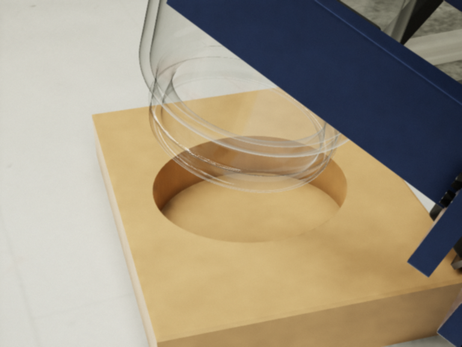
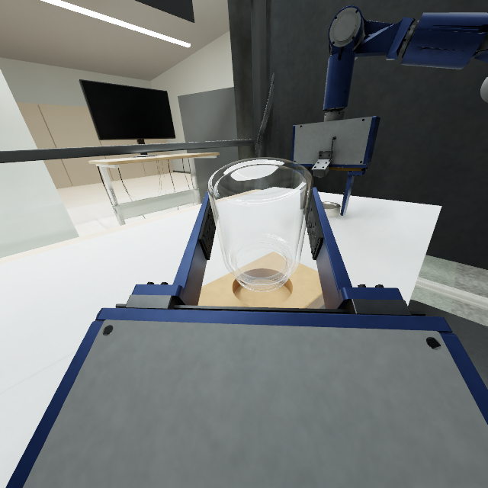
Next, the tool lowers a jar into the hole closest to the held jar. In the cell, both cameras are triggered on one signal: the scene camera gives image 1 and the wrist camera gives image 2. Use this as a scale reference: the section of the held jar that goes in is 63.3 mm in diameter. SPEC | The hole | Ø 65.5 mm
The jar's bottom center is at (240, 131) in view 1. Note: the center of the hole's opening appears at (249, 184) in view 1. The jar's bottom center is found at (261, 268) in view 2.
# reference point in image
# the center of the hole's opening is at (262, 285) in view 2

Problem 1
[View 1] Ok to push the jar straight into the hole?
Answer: No. Swing the jar's back end 15° left and 8° to the far side, pivoting on its bottom. Move the jar 0.0027 m right and 0.0012 m to the near side. Then slide it straight in.
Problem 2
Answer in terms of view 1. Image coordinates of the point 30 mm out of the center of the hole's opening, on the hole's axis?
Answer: (247, 106)
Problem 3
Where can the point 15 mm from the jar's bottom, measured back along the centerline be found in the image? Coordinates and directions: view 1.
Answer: (250, 94)
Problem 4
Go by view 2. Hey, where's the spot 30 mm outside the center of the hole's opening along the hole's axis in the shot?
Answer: (261, 261)
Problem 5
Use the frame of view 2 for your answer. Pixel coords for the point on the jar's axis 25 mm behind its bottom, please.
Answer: (261, 251)
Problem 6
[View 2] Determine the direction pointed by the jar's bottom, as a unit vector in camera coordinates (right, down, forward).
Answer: [0.07, 0.73, 0.68]
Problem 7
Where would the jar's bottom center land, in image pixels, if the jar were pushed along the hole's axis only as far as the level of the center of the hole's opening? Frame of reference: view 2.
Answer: (261, 283)
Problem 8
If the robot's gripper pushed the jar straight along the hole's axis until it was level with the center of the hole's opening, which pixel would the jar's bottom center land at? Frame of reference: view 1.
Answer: (241, 183)
